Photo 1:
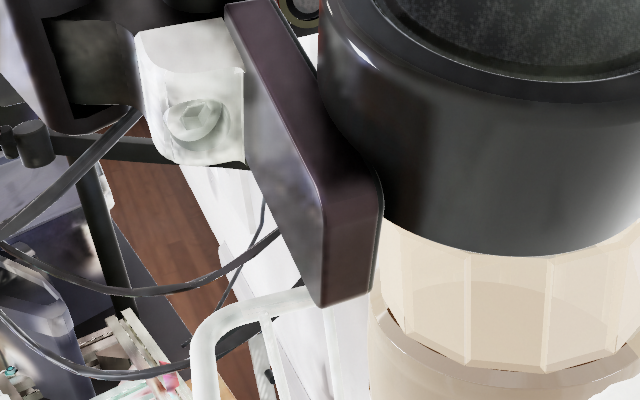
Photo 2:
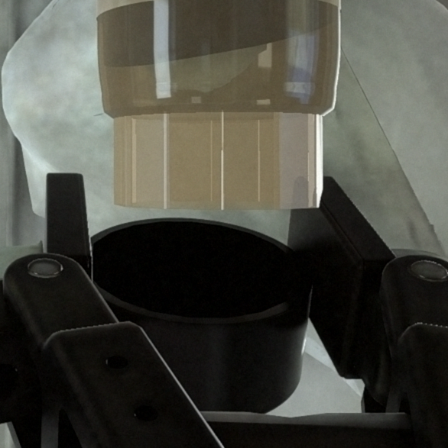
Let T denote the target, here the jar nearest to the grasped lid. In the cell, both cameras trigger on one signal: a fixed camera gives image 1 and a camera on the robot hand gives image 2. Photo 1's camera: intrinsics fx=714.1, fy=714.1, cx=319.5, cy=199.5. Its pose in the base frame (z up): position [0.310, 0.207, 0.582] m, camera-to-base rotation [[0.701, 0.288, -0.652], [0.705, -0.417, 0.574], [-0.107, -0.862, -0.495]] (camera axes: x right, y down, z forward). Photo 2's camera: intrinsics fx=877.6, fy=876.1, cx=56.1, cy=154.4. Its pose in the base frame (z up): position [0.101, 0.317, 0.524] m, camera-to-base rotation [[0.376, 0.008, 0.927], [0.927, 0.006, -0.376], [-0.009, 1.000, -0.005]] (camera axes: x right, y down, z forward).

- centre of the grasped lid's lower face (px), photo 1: [486, 121]
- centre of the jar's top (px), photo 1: [511, 185]
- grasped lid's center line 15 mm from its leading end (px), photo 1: [512, 22]
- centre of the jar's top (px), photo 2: [216, 206]
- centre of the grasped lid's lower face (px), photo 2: [191, 264]
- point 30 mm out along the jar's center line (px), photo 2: [214, 366]
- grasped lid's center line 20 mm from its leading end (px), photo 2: [184, 356]
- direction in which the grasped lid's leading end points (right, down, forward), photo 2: [0.01, -0.94, -0.34]
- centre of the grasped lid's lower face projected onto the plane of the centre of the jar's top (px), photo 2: [191, 205]
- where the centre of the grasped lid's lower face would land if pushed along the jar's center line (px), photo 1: [485, 195]
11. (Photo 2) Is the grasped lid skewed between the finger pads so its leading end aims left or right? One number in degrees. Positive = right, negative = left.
-1
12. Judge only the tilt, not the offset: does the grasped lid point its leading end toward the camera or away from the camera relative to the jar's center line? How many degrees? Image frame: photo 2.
toward, 20°
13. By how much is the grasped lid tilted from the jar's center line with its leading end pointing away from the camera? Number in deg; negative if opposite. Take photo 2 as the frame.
-20
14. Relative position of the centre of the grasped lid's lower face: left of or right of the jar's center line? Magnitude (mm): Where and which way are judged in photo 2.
left, 4.5 mm
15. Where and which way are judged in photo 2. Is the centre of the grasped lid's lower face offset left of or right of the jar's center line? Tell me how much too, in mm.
left, 4.5 mm
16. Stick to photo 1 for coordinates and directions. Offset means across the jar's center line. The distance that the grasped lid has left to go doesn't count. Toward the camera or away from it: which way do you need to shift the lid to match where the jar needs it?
Away
